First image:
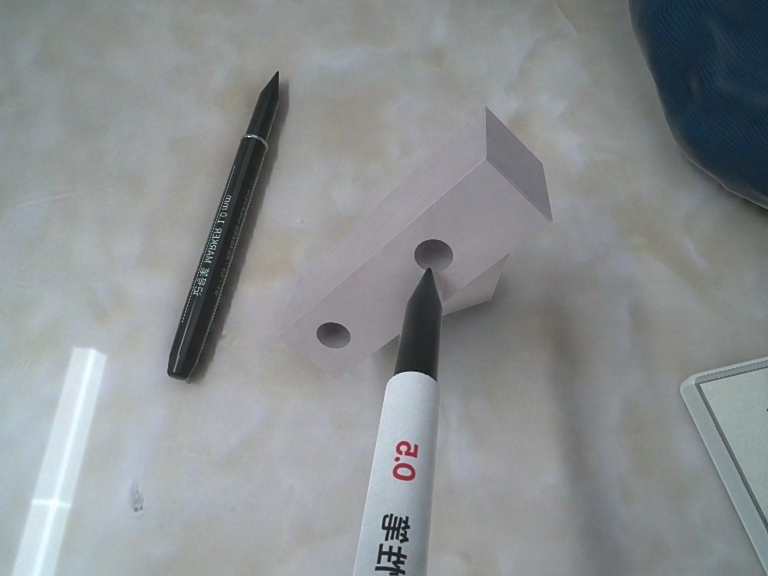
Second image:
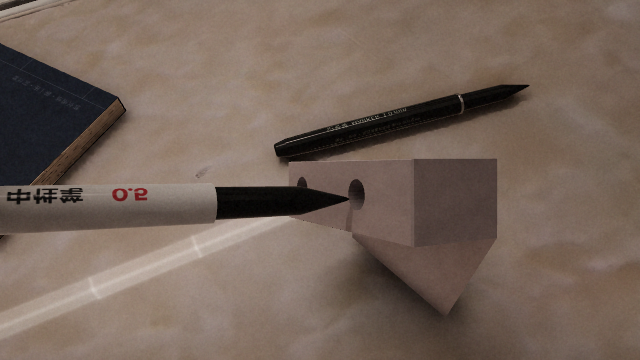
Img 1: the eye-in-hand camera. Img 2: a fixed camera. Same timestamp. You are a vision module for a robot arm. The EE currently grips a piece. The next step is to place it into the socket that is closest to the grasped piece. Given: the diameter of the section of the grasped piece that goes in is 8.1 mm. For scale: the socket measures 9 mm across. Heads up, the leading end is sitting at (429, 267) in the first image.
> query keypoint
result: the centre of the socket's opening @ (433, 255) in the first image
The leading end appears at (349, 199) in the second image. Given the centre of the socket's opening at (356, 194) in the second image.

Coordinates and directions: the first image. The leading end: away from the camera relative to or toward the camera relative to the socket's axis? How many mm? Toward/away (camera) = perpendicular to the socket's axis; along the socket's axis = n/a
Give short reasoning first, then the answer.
The first image: leading end at (429, 267), socket at (433, 255)
The second image: leading end at (349, 199), socket at (356, 194)
Let g be the gap along the axis, d the offset away from the first image's camera, and s the offset to the right in the first image
s ≈ -0.7 mm
In the first image it looks 2.8 mm out along the axis: 0.56 g + 0.83 d = 2.8
In the second image it looks 2.1 mm out along the axis: 0.85 g + 0.43 d - 0.31 s = 2.1
Solving: g = 0.8 mm, d = 2.9 mm
Answer: 2.9 mm away
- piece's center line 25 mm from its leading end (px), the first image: (420, 338)
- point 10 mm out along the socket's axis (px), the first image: (431, 281)
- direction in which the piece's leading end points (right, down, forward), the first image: [0.13, -0.59, 0.80]
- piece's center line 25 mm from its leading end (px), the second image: (268, 201)
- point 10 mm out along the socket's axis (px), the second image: (325, 196)
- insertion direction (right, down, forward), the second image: [0.89, -0.02, 0.46]
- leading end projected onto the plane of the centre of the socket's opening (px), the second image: (351, 198)
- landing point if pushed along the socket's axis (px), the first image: (429, 265)
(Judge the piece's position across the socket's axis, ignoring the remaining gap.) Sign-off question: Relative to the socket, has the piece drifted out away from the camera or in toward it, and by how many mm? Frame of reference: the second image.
Out away from the camera, 2.8 mm
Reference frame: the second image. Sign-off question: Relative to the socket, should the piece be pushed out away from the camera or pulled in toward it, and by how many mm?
In toward the camera, 2.8 mm
